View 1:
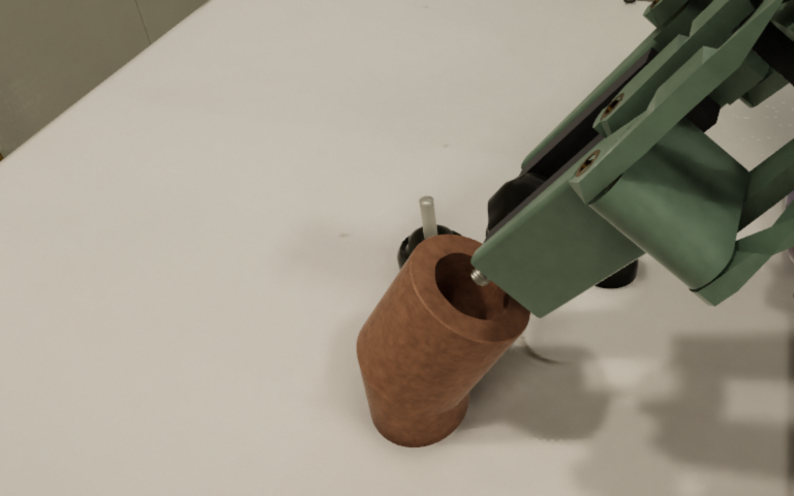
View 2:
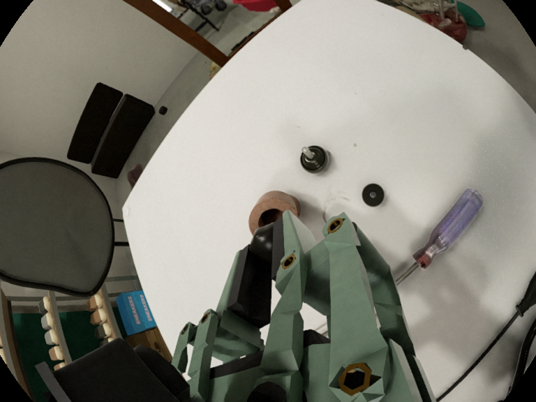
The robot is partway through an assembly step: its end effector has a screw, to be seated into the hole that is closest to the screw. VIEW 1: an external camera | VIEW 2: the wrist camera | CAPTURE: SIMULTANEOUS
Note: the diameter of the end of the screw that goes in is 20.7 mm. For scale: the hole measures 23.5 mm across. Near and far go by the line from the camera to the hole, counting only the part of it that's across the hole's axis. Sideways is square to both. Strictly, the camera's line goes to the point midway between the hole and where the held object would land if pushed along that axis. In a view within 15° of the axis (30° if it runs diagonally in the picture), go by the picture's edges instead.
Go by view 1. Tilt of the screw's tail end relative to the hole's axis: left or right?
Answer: right

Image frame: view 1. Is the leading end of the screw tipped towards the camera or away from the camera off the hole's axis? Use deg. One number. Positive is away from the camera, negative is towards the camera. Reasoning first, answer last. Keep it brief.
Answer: Leading end at [479, 277]
10 mm back along its center line: [499, 259]
If it were straight, that would be at [497, 254]
The difference has a component of 1.8 px towards the camera
At about 2.29 px/mm, that's 1.8 / 2.29 = 0.8 mm
Its tail end leans asin(0.8 / 10) = 5° that way, so its leading end points away from the camera
Final answer: +5
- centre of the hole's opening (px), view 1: [472, 285]
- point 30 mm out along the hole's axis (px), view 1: [526, 216]
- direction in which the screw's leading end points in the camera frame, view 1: [-0.46, 0.51, 0.73]
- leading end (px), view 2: [273, 225]
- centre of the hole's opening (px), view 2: [273, 223]
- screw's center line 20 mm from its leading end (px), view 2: [272, 239]
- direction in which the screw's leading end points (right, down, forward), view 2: [0.07, -0.34, 0.94]
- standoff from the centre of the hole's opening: 4.1 mm
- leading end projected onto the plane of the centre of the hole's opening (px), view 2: [274, 223]
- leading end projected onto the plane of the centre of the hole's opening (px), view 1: [472, 285]
